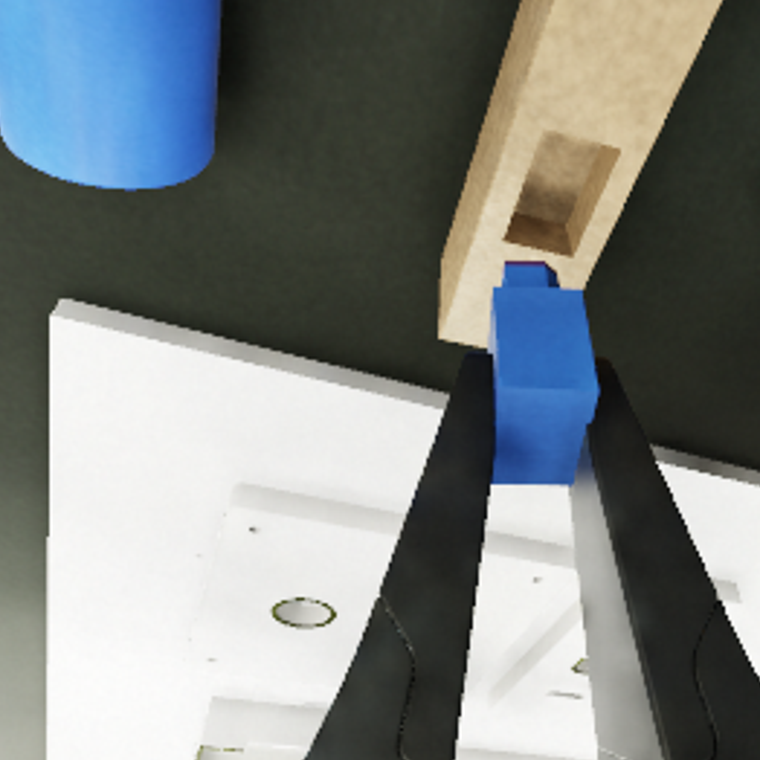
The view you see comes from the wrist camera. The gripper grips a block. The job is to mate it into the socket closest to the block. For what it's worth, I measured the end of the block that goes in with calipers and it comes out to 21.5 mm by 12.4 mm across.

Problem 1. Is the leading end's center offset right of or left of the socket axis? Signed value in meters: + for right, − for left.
-0.008
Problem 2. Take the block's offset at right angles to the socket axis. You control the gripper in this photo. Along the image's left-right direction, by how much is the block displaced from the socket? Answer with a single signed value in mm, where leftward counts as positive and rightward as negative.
+8 mm
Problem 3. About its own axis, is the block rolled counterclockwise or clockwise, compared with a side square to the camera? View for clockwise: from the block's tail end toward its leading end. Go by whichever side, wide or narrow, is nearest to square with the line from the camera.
Clockwise
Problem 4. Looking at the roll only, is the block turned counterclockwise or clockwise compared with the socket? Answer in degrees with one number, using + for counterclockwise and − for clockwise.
13
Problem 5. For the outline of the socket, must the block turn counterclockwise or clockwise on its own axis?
Clockwise
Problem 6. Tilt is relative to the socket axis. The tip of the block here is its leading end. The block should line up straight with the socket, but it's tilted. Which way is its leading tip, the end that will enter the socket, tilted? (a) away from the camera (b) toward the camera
b
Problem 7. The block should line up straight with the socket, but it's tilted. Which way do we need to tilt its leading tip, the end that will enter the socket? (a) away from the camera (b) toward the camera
a
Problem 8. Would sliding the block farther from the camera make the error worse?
Yes
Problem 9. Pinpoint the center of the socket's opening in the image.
[559, 197]
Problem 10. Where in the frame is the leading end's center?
[525, 302]
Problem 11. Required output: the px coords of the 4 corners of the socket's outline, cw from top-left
[543, 128], [622, 149], [573, 258], [501, 241]
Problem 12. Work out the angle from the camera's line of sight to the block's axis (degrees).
43°
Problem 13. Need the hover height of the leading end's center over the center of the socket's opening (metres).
0.022 m
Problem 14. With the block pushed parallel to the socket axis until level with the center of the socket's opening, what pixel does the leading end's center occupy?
[517, 223]
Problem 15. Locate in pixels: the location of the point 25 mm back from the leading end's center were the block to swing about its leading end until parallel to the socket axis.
[538, 423]
